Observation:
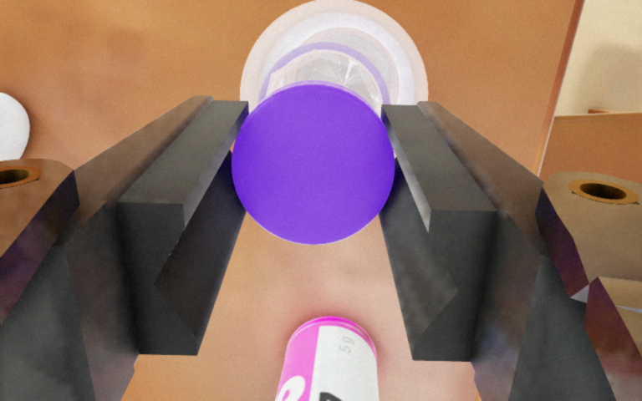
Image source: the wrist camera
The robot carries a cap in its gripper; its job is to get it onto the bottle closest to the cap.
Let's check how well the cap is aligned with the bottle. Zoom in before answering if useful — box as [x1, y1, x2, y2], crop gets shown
[90, 0, 460, 370]
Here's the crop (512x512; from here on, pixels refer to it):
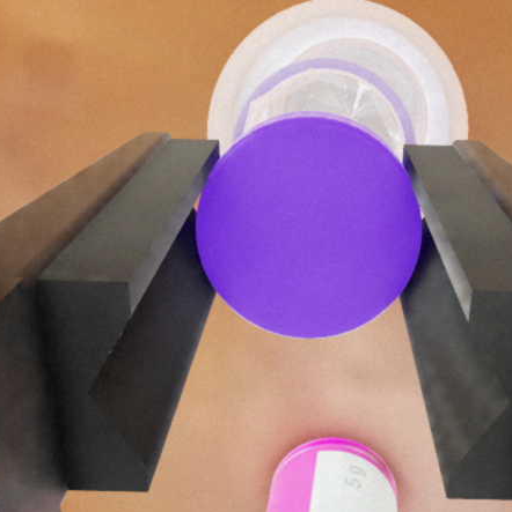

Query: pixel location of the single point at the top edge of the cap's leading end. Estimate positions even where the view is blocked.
(309, 110)

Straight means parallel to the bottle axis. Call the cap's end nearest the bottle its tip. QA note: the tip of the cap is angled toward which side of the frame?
Left

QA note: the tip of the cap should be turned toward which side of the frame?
Right

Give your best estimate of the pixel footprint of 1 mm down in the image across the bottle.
6.4

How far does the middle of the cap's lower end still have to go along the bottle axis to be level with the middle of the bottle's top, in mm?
Can't tell exactly from nearly end-on: roughly 0 to 8 mm. A look from the side would help.

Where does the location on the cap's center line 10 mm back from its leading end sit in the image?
(308, 231)

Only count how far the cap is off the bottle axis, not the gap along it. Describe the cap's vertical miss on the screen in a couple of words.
Too far down

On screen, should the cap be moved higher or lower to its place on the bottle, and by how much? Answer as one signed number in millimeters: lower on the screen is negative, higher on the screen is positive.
+8.9 mm

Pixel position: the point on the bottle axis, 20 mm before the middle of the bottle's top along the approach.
(310, 172)

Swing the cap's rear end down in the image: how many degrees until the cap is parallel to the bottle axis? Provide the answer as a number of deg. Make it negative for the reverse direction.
-0.2

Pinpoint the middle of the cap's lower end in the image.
(310, 219)

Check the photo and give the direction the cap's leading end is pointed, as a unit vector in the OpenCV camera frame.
[0.00, -0.26, 0.97]

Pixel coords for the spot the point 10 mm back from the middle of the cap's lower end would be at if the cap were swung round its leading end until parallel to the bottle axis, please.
(304, 231)

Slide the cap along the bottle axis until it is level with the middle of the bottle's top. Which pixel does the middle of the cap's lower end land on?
(312, 215)

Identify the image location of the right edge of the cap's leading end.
(415, 219)
